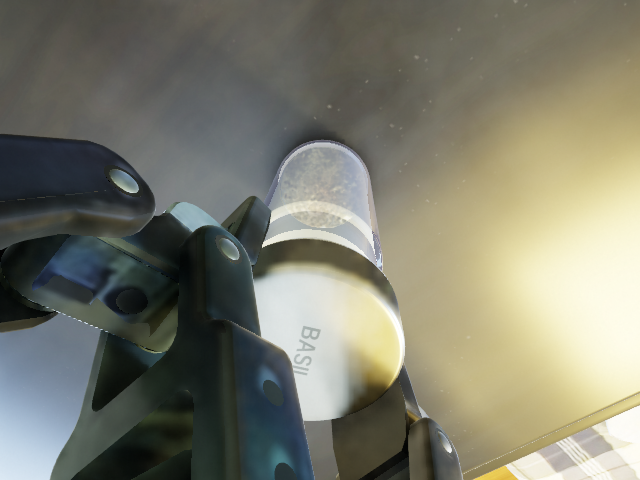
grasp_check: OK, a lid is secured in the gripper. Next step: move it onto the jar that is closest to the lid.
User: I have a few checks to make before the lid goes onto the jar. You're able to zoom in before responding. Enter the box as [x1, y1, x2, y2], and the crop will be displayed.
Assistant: [130, 120, 480, 470]
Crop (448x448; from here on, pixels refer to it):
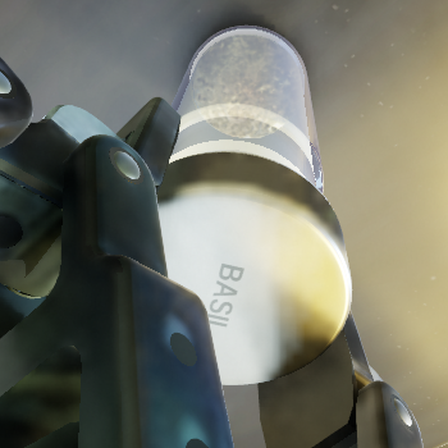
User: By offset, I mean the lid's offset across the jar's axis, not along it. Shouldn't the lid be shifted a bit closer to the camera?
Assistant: No
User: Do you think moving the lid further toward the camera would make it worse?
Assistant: Yes
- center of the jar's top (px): (233, 191)
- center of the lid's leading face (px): (229, 250)
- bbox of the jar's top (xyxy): [147, 110, 321, 260]
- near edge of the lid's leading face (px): (241, 150)
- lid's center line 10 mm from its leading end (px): (224, 285)
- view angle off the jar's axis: 32°
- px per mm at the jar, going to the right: 4.1
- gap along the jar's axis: 25.6 mm
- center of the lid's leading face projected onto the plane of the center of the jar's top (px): (237, 183)
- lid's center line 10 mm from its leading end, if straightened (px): (225, 285)
